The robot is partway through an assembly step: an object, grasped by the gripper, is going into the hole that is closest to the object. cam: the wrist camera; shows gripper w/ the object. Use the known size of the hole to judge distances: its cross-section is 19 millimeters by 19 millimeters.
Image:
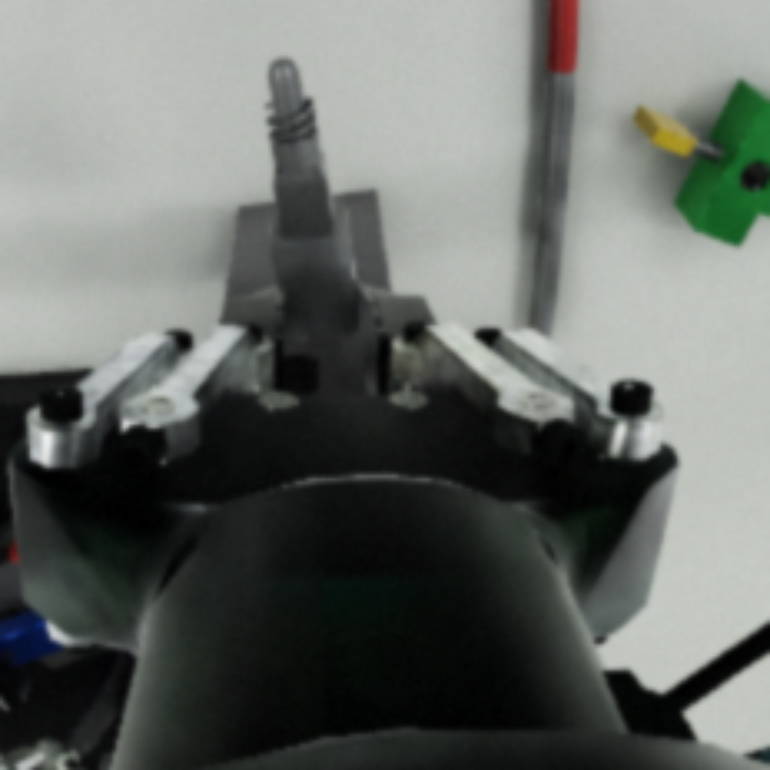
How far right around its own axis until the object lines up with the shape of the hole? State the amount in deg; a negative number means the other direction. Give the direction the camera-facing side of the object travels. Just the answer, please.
1
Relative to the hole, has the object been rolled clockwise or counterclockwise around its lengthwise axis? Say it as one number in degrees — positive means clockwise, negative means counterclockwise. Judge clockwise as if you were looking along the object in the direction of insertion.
1
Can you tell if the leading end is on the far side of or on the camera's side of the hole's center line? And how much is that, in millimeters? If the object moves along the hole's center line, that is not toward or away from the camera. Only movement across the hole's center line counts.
6 mm to the far side
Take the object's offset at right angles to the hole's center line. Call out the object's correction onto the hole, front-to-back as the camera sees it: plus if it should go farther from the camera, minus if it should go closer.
-6 mm
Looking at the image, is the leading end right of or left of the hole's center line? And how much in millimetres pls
13 mm right
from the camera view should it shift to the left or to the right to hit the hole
to the left
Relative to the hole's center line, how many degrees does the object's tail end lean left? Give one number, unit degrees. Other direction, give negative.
1
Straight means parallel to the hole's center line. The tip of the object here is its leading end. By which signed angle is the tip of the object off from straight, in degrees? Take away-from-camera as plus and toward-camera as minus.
+4°
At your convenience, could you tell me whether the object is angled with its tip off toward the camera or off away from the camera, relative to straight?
Away
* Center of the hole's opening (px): (280, 378)
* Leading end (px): (323, 317)
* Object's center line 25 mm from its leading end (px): (310, 234)
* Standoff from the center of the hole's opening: 12 mm
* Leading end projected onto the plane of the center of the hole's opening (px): (329, 356)
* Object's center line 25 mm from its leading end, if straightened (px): (310, 230)
